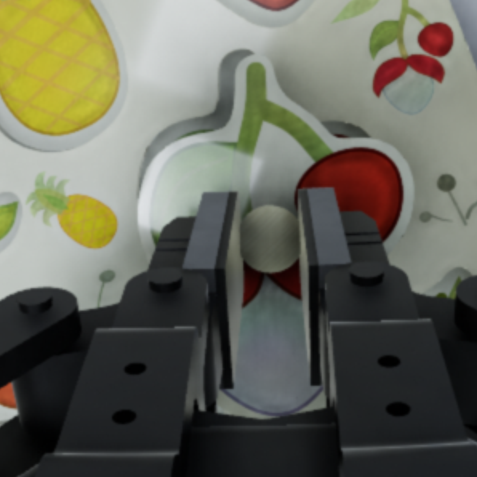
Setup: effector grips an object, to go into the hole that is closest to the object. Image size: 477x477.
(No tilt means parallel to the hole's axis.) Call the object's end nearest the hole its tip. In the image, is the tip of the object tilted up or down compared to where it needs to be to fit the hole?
down

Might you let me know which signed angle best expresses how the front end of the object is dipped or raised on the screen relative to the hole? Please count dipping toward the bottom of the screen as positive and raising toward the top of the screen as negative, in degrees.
+5°

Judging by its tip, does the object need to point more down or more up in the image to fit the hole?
up

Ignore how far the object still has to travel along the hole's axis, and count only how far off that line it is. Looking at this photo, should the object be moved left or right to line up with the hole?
It should be moved left.

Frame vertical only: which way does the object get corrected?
Toward the top
